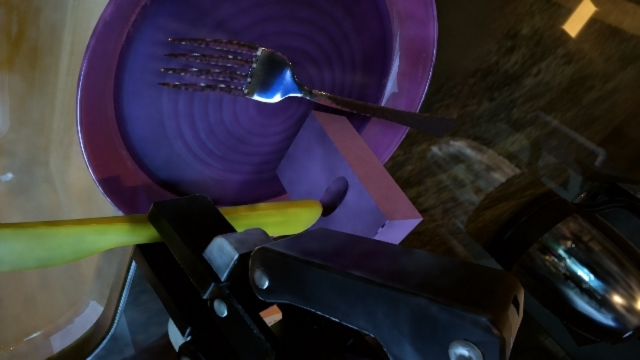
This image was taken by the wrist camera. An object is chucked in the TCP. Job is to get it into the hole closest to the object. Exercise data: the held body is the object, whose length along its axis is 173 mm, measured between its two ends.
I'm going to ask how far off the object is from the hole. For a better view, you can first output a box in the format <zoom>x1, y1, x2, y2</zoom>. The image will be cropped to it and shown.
<zoom>190, 110, 370, 290</zoom>
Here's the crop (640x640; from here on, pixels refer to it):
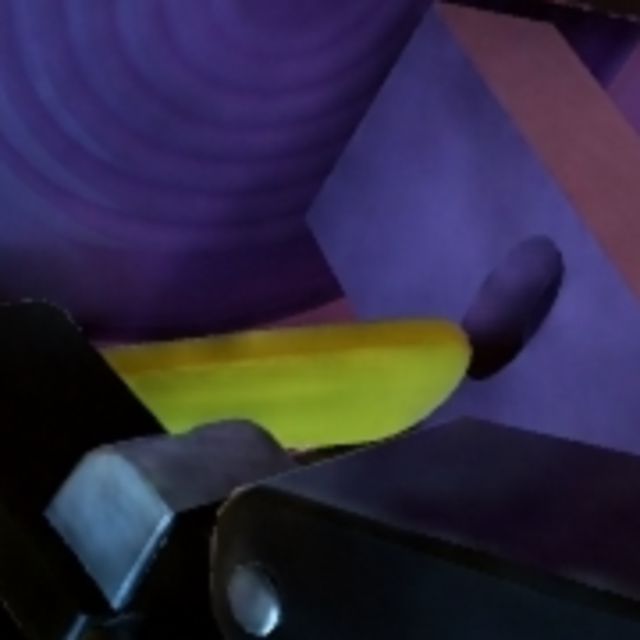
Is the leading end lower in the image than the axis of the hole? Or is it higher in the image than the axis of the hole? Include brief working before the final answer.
Leading end at (451, 376), hole at (507, 309)
Gap along the axis ≈ 9.7 mm
Pushed straight in, it lands at (501, 374)
Its miss has a component of 64.9 px down in the image
Scale that way ≈ 6.78 px/mm
Offset = 64.9 / 6.78 = 9.6 mm
So: lower
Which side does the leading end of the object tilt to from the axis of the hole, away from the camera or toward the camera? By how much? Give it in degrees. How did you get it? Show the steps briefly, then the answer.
If it were straight, the object would be seen about 49° from end-on
It's seen about 44° from end-on
Its back end leans 49 - 44 = 5° toward the camera, so its leading end points away from the camera
So: away, 5°
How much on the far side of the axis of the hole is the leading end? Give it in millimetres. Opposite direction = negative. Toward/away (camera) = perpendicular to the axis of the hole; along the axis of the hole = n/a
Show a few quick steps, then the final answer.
Leading end at (451, 376), hole at (507, 309)
Gap along the axis ≈ 9.7 mm
Pushed straight in, it lands at (501, 374)
Its miss has a component of 8.3 px away from the camera
Scale that way ≈ 4.61 px/mm
Offset = 8.3 / 4.61 = 1.8 mm
So: +1.8
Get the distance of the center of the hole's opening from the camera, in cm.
19.5 cm
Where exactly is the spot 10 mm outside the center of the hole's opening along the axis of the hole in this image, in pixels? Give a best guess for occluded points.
(456, 309)
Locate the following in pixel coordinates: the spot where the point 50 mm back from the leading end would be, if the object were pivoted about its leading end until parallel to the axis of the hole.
(130, 392)
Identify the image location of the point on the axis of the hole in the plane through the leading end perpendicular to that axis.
(457, 309)
